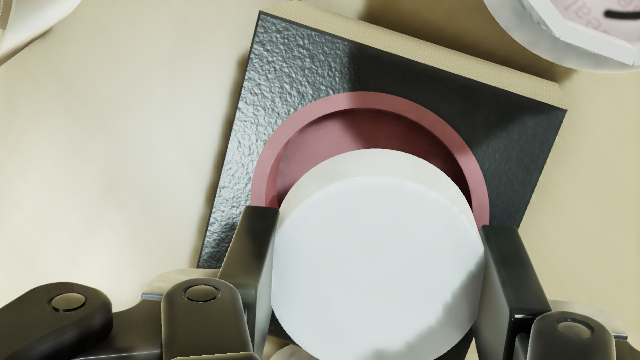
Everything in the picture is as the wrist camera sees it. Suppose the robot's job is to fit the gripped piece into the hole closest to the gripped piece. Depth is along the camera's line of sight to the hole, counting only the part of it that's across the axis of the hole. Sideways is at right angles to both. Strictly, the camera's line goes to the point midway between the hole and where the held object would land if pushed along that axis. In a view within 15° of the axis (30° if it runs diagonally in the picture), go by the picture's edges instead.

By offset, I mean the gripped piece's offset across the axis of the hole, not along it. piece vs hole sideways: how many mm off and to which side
5.0 mm, right
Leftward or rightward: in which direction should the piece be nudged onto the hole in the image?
Leftward
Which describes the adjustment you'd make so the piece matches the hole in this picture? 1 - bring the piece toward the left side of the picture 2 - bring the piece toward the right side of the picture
1
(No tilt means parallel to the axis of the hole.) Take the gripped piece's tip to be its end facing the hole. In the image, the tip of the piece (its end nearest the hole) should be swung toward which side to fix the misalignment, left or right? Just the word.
right
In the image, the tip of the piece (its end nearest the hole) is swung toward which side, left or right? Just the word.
left
